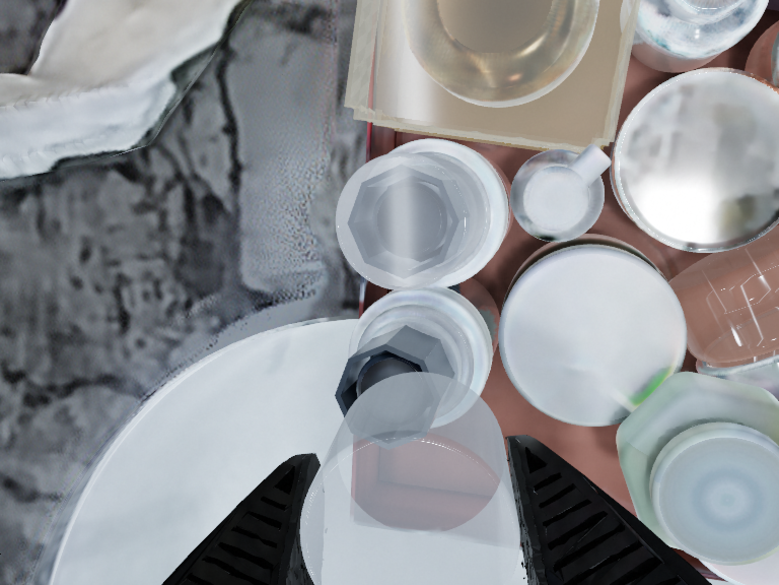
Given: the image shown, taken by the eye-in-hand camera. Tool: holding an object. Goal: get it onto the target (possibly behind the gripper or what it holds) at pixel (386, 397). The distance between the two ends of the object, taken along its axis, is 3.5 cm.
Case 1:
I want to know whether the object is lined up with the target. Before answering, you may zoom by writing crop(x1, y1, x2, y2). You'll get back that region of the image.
crop(270, 190, 610, 530)
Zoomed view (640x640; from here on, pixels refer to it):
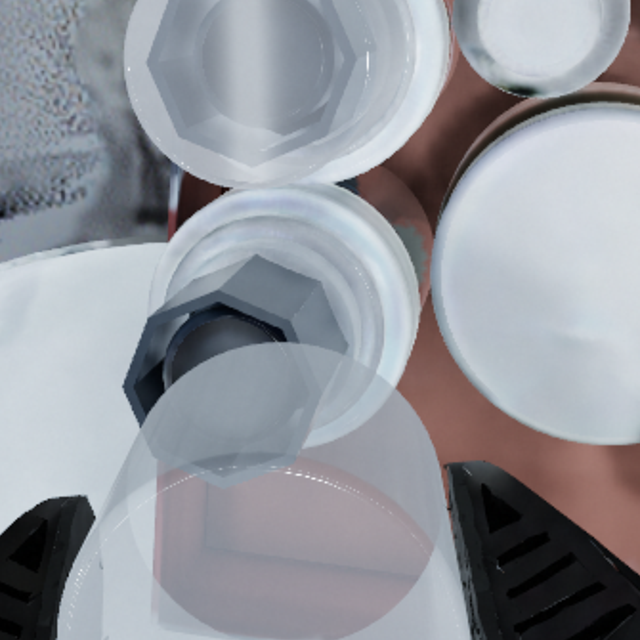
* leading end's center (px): (283, 496)
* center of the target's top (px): (220, 391)
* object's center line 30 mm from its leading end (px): (264, 628)
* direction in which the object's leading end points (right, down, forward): [0.09, -0.13, 0.99]
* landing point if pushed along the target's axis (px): (337, 391)
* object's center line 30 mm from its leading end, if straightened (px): (214, 630)
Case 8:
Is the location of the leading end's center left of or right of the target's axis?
right
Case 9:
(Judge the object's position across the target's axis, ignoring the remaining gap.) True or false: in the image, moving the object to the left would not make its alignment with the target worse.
True
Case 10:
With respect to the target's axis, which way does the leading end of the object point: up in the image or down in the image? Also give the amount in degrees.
down, 1°
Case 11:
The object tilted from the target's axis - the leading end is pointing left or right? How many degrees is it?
left, 8°
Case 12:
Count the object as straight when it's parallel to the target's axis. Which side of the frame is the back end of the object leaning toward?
Right
